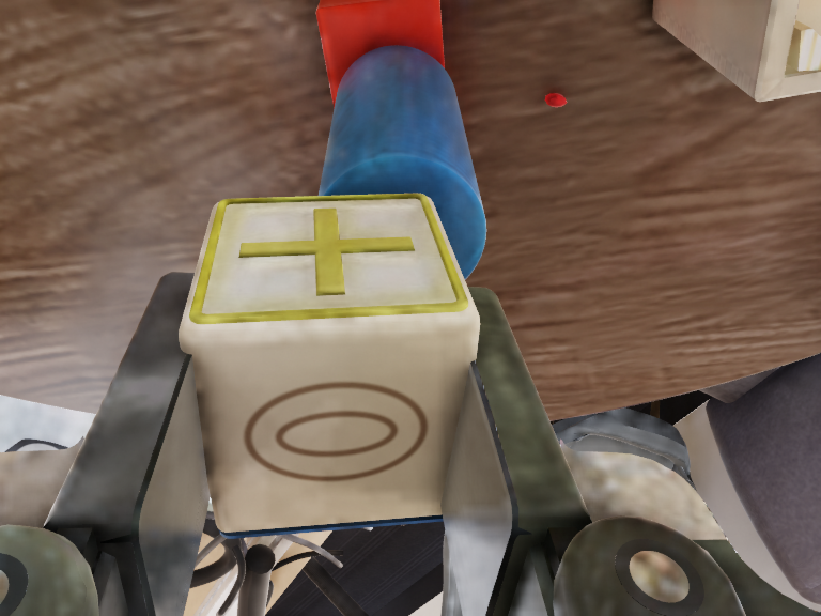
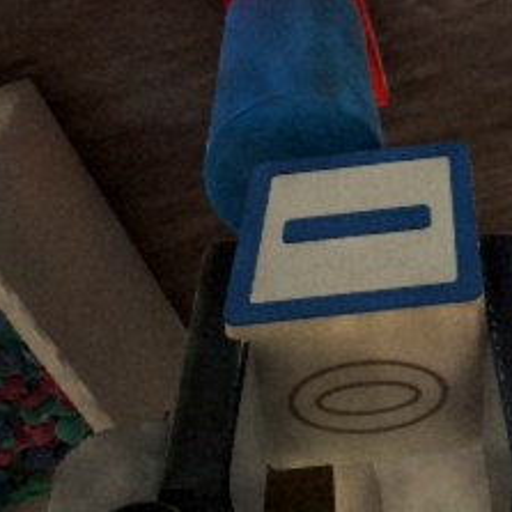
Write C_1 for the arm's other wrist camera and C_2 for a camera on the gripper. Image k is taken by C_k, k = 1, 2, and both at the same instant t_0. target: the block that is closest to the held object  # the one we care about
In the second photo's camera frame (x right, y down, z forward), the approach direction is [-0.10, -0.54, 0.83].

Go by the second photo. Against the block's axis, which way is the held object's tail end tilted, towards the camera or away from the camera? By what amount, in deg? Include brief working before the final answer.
Leading end at [372, 232]
20 mm back along its center line: [375, 337]
If it were straight, that would be at [384, 324]
The difference has a component of 13.7 px away from the camera
At about 5.79 px/mm, that's 13.7 / 5.79 = 2.4 mm
Its tail end leans asin(2.4 / 20) = 7° that way, so its leading end points towards the camera
So: 7° away

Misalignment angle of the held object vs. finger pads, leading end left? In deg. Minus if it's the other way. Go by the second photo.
0

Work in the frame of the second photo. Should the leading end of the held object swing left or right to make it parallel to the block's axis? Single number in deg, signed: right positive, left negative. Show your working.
Leading end at [372, 232]
20 mm back along its center line: [375, 337]
If it were straight, that would be at [384, 324]
The difference has a component of 10.3 px left
At about 7.75 px/mm, that's 10.3 / 7.75 = 1.3 mm
Its tail end leans asin(1.3 / 20) = 4° that way, so its leading end points right
So: -4

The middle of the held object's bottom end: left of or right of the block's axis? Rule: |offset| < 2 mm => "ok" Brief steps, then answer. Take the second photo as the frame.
Leading end at [372, 232], block at [297, 180]
Gap along the axis ≈ 15.4 mm
Pushed straight on, it lands at [365, 175]
Its miss has a component of 68.2 px right
Scale that way ≈ 6.24 px/mm
Offset = 68.2 / 6.24 = 10.9 mm
So: right

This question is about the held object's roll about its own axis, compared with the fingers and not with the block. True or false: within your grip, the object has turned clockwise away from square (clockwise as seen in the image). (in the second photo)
False

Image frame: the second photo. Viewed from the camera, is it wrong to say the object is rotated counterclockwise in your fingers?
No
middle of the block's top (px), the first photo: [400, 240]
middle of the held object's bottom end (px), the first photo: [328, 289]
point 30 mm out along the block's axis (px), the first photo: [404, 364]
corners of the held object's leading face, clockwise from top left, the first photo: [211, 191], [432, 189], [422, 369], [237, 377]
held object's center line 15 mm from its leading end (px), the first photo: [328, 349]
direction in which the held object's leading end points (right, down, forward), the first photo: [-0.11, -0.53, 0.84]
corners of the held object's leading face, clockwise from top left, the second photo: [252, 159], [468, 138], [476, 294], [291, 311]
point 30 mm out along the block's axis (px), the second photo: [298, 302]
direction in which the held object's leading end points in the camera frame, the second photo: [-0.04, -0.64, 0.77]
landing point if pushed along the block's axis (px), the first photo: [335, 234]

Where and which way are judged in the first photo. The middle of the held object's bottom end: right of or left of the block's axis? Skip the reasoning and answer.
left
